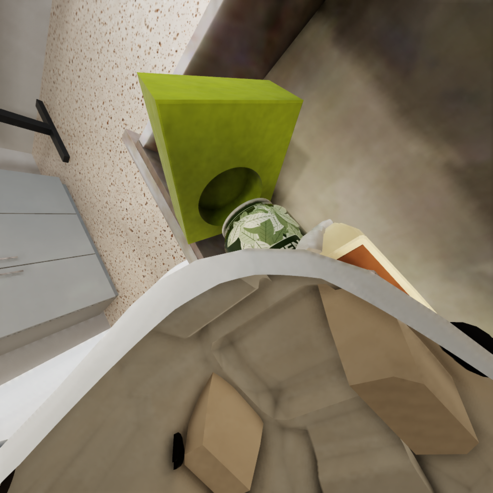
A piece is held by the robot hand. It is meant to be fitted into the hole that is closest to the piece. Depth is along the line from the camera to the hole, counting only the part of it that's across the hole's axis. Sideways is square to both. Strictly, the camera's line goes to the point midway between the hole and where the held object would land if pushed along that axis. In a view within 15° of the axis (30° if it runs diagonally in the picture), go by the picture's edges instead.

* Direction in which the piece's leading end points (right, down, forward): [-0.49, -0.76, 0.42]
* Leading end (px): [247, 220]
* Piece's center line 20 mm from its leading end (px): [258, 236]
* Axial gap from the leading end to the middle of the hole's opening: 2.75 cm
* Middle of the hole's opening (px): [232, 200]
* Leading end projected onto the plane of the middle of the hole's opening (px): [234, 202]
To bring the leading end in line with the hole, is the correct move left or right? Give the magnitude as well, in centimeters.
0.08 cm left
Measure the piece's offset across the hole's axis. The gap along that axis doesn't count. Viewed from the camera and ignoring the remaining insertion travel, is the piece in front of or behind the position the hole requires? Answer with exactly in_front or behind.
behind
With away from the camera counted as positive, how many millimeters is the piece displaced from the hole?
4.2 mm
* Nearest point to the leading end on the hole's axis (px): [245, 219]
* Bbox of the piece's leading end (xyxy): [221, 197, 271, 240]
